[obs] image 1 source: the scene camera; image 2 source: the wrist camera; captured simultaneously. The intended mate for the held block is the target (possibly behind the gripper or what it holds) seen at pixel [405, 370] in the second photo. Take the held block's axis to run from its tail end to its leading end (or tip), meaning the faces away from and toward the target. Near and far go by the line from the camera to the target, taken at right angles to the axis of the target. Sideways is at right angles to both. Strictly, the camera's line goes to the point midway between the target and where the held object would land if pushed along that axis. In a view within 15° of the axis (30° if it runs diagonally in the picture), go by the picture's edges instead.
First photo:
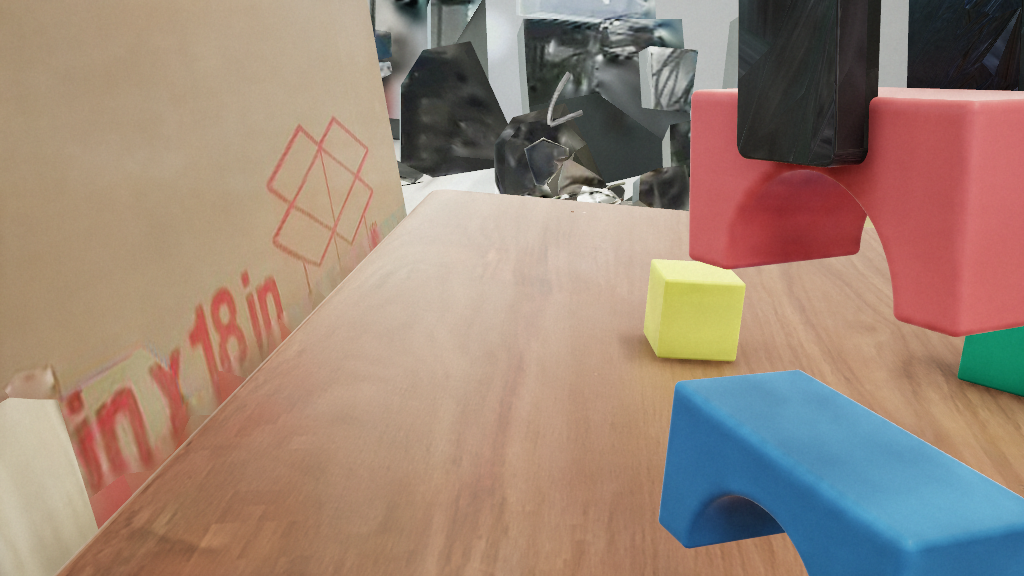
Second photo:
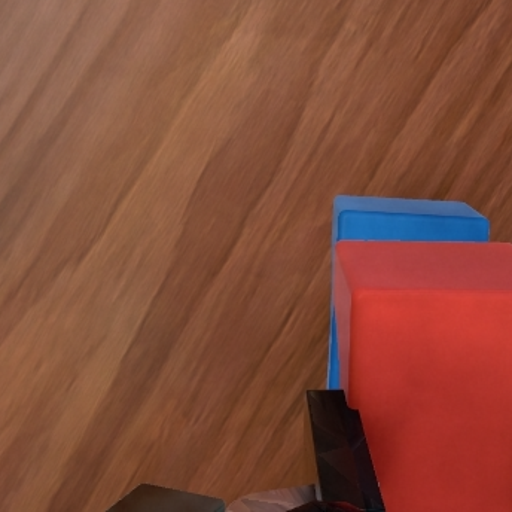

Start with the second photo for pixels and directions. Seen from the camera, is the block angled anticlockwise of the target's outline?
Yes

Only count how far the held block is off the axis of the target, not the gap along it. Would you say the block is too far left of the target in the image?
Yes

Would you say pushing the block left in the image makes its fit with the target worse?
Yes

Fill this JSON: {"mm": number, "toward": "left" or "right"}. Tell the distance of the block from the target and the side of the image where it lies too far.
{"mm": 0.8, "toward": "left"}

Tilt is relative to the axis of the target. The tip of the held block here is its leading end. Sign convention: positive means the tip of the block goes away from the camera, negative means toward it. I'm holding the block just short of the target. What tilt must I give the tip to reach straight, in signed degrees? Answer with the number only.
6.3

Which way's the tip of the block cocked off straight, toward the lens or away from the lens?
Toward
